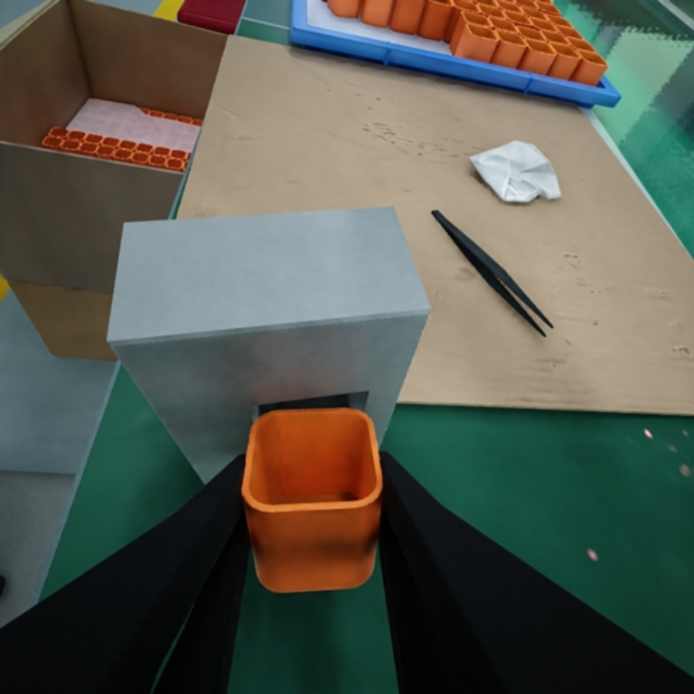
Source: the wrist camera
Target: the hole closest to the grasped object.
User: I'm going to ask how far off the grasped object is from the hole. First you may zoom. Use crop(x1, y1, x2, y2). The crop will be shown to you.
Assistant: crop(140, 360, 450, 670)
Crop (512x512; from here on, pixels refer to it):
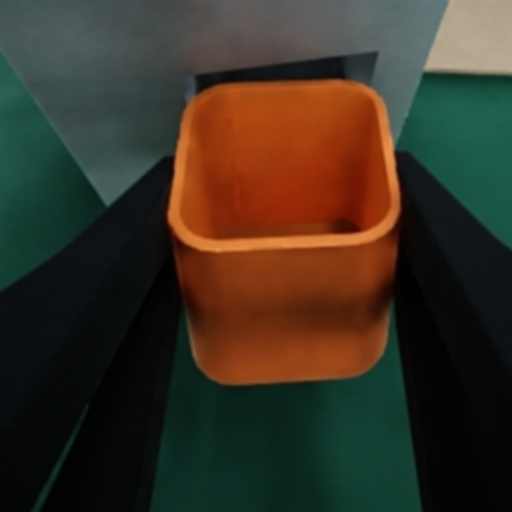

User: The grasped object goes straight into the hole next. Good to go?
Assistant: Not yet. Tilt the grasped object's rear end 6 degrees right and 24 degrees to the far side, pivoting on its leading end. Then slide it straight in.

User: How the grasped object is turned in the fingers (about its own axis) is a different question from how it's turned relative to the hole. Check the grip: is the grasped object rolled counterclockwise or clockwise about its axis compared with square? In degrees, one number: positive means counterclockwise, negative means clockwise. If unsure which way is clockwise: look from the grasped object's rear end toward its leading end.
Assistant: 0

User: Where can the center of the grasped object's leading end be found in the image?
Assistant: (287, 153)

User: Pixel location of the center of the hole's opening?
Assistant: (281, 108)

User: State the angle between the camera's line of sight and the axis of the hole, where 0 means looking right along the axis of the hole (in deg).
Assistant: 67 degrees

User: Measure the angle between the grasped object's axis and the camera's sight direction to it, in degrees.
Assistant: 46 degrees

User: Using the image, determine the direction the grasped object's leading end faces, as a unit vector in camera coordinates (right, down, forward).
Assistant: [-0.07, -0.54, 0.84]

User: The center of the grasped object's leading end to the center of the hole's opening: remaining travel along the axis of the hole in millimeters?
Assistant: 8.8 mm

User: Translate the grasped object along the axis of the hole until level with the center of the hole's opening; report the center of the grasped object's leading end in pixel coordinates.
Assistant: (280, 108)

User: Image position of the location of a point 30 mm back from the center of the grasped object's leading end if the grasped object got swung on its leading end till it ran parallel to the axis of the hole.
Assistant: (313, 337)
